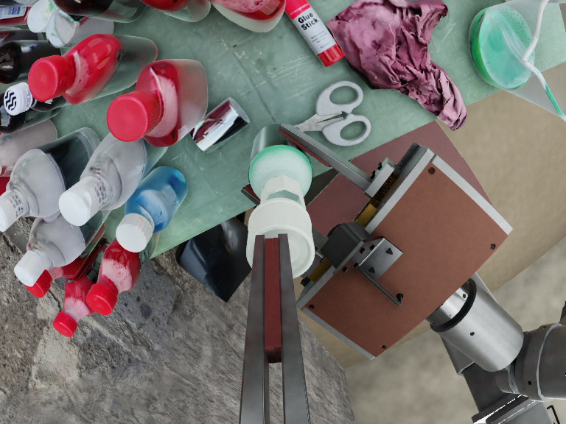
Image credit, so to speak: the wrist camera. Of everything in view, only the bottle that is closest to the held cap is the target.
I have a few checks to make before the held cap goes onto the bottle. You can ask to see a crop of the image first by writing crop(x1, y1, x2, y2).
crop(230, 160, 360, 290)
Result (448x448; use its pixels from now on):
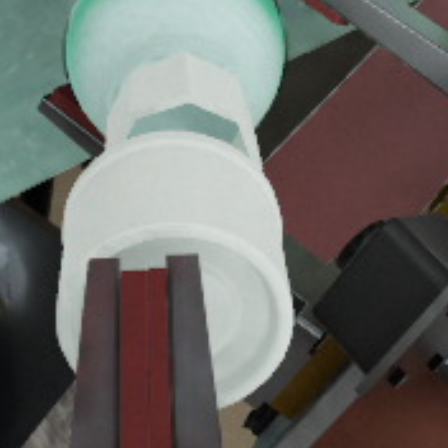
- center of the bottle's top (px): (184, 165)
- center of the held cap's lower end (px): (171, 225)
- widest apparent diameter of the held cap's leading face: 215 px
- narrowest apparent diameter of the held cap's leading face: 186 px
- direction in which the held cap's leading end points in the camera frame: [-0.02, -0.45, 0.89]
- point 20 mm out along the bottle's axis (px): (189, 232)
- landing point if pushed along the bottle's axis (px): (168, 155)
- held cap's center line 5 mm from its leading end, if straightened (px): (173, 244)
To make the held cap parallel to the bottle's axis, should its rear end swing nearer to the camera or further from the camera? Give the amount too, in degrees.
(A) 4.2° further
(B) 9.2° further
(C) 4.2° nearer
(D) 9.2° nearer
A
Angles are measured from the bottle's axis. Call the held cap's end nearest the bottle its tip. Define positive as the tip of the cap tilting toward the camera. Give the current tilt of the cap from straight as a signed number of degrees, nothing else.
-4.2
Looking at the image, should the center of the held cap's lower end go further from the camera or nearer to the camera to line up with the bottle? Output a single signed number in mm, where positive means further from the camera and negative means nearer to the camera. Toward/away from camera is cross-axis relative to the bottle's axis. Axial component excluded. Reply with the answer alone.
2.0
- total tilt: 4.2°
